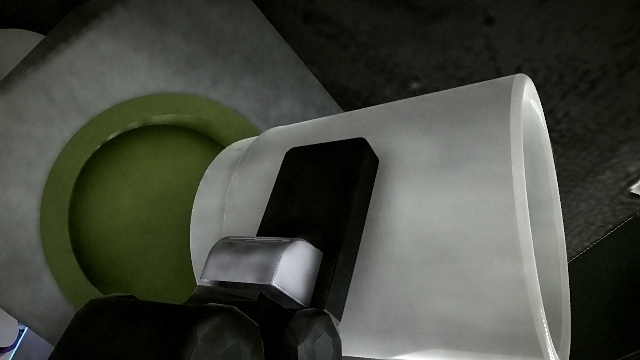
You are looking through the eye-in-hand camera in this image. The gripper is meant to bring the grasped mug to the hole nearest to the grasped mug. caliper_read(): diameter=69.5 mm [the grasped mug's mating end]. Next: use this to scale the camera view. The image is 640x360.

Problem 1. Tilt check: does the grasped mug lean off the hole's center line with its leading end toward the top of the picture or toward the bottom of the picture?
down
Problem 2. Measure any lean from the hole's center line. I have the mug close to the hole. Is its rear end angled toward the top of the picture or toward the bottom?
Top
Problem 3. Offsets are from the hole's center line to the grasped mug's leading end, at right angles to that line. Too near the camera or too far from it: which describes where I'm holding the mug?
Too far from it.
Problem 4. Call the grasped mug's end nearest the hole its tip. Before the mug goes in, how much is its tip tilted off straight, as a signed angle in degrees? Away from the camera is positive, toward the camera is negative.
-27°
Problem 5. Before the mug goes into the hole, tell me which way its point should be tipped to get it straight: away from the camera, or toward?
Away
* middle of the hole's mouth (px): (183, 215)
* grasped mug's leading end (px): (263, 237)
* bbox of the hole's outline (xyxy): [67, 114, 276, 319]
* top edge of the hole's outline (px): (187, 115)
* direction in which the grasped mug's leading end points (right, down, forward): [-0.85, 0.12, 0.52]
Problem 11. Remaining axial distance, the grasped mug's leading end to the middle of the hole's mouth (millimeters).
Unclear from nearly end-on: about 11 to 29 mm. A side view would settle it.
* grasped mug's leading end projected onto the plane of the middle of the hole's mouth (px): (240, 236)
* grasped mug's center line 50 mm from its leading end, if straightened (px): (348, 242)
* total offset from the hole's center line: 22 mm
